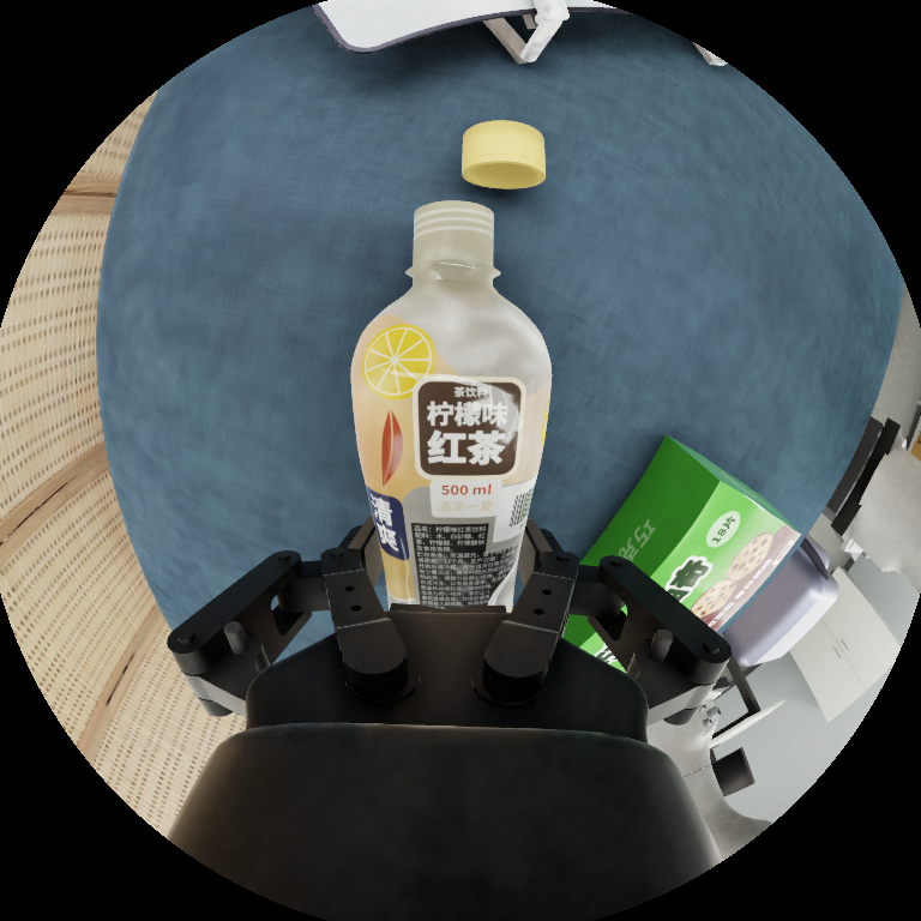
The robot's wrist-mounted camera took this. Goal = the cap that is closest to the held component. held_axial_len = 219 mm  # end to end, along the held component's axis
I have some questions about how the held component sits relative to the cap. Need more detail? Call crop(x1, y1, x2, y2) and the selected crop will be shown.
crop(240, 0, 760, 520)
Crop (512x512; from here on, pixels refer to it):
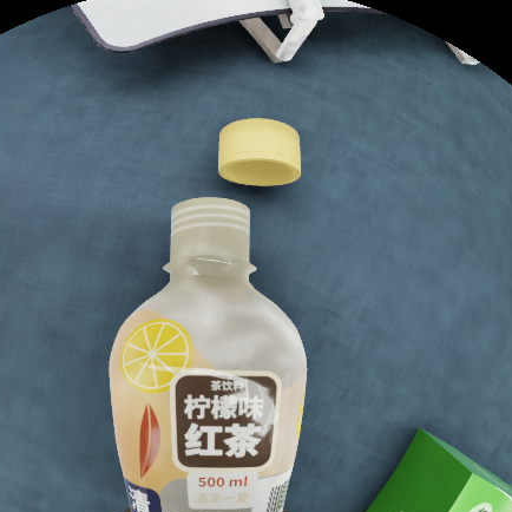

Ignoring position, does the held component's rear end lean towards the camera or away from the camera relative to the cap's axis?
towards

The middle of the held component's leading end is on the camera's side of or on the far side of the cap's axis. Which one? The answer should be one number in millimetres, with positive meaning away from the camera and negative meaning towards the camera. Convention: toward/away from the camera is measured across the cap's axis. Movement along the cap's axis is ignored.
-13.8

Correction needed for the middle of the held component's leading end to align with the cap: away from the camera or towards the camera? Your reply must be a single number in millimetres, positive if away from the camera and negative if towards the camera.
13.8

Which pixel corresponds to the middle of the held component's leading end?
[210, 211]

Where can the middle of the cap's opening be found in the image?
[259, 173]

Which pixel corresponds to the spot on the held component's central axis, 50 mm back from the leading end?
[208, 353]

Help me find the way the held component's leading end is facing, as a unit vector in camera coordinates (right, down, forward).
[0.02, -0.93, -0.37]

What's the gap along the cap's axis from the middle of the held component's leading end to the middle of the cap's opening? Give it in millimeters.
20.8 mm

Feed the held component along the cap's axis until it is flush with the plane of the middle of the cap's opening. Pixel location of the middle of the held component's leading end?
[211, 158]

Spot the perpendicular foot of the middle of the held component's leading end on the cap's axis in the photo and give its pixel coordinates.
[259, 221]
